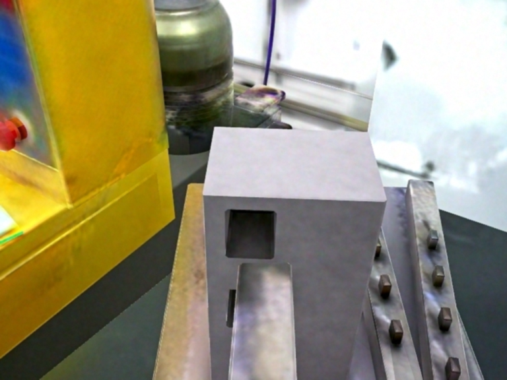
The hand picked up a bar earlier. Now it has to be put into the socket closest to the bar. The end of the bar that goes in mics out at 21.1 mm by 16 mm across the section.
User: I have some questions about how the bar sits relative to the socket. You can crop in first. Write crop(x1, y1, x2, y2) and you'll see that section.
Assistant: crop(170, 120, 430, 380)
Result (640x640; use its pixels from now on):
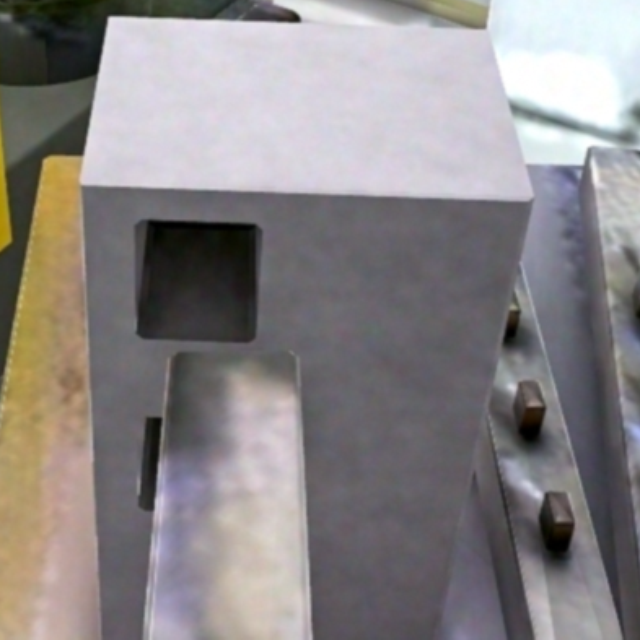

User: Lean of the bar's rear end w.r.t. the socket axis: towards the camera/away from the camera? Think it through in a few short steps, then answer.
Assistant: If it were straight, the bar would be seen about 47° from end-on
It's seen about 41° from end-on
Its rear end leans 47 - 41 = 6° towards the camera, so its leading end points away from the camera
Answer: Towards

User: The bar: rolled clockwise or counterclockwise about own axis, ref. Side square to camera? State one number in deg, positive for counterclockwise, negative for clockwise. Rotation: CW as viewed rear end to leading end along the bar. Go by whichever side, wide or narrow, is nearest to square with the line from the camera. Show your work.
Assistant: Across its leading end, its midline runs from [172, 412] to [298, 411]
Square to the camera, that would run from [172, 410] to [298, 413]
So it's rolled about 2° counterclockwise
Answer: 2

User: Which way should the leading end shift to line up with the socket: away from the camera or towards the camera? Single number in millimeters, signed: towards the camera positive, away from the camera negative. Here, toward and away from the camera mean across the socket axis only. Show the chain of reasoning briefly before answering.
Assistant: Leading end at [235, 412], socket at [197, 283]
Gap along the axis ≈ 24.7 mm
Pushed straight in, it lands at [237, 282]
Its miss has a component of 2.5 px towards the camera
Scale that way ≈ 5.27 px/mm
Offset = 2.5 / 5.27 = 0.5 mm
Answer: -0.5

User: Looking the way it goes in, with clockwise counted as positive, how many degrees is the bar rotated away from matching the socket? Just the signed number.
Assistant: -4
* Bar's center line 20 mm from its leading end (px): [233, 528]
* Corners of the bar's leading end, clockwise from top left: [168, 346], [298, 345], [299, 474], [176, 474]
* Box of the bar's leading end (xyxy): [168, 345, 299, 474]
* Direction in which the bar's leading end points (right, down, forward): [0.03, -0.50, 0.86]
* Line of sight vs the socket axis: 42°
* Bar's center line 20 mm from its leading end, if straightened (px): [233, 542]
